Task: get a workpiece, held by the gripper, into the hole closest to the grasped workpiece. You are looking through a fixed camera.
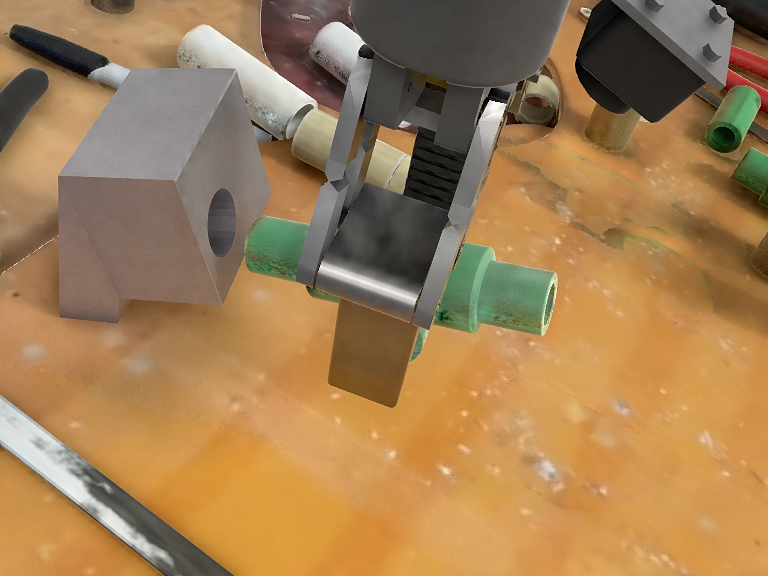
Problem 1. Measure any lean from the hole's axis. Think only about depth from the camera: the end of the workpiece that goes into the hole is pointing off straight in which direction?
Away from the camera
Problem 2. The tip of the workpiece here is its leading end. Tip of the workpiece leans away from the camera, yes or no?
Yes
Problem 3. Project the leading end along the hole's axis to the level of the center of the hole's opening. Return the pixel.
[222, 242]
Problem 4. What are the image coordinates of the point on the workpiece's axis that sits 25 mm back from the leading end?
[325, 257]
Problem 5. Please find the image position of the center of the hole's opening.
[222, 223]
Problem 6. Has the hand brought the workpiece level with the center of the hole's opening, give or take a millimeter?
no
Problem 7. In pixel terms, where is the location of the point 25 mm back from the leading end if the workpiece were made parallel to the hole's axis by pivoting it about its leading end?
[328, 248]
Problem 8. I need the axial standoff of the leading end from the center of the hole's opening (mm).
13.2
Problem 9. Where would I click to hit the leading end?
[258, 244]
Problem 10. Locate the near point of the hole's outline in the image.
[207, 221]
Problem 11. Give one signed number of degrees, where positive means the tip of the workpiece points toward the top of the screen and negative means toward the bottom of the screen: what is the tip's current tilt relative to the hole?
7
